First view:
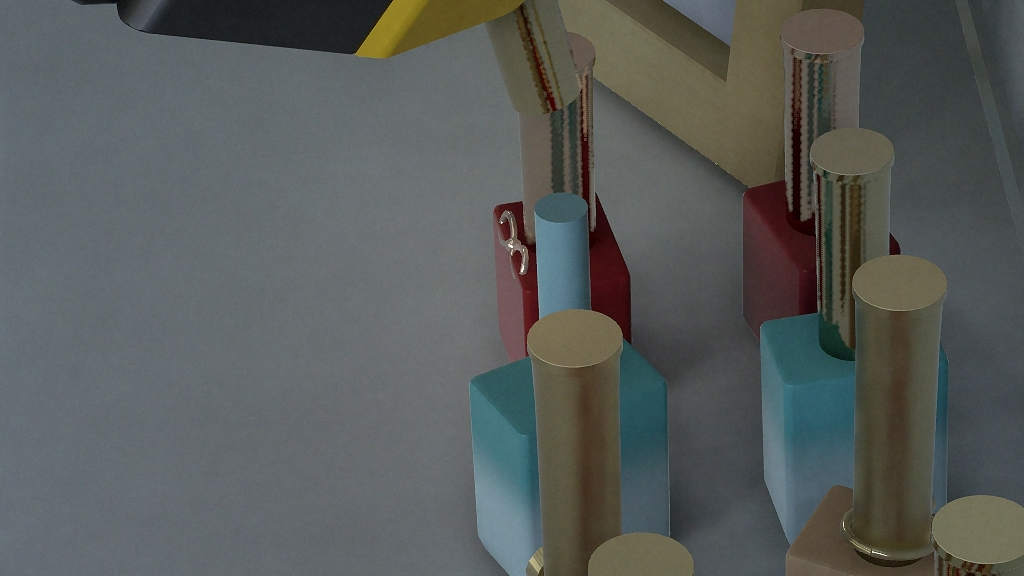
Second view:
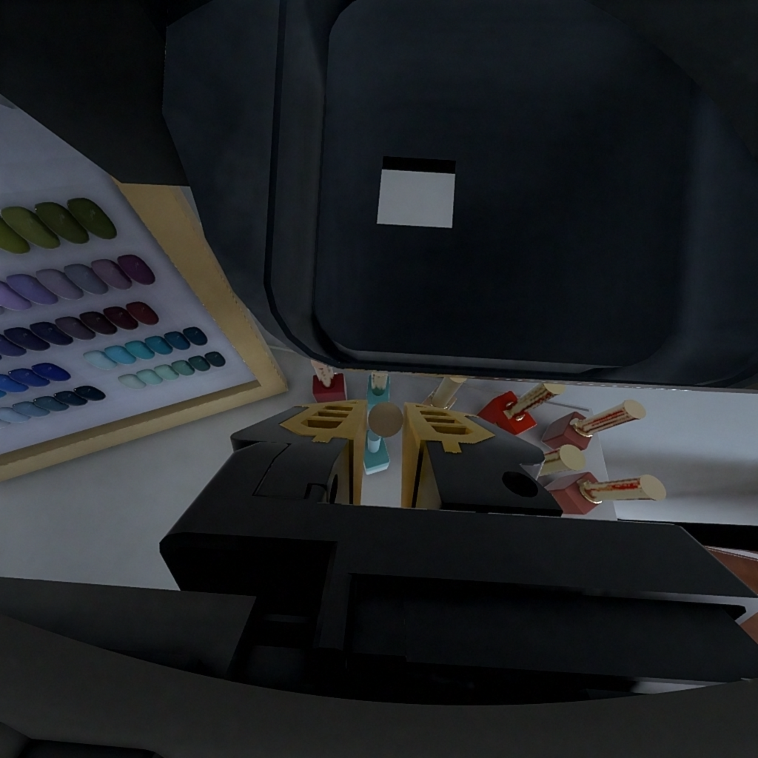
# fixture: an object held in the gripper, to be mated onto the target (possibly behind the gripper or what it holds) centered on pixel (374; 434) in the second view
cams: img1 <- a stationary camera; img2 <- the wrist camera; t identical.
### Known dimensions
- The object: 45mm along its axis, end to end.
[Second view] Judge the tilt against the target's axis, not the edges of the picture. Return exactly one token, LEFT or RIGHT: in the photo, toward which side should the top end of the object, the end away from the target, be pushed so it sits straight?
RIGHT
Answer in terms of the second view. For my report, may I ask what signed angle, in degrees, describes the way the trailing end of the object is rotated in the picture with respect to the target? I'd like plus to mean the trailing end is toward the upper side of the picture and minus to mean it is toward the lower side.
-13°
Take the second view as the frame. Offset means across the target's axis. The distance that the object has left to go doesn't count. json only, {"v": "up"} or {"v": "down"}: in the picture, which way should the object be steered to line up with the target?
{"v": "up"}
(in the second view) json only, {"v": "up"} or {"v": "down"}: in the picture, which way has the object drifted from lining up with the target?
{"v": "down"}
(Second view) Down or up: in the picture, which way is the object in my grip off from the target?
down
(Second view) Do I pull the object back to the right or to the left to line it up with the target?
left
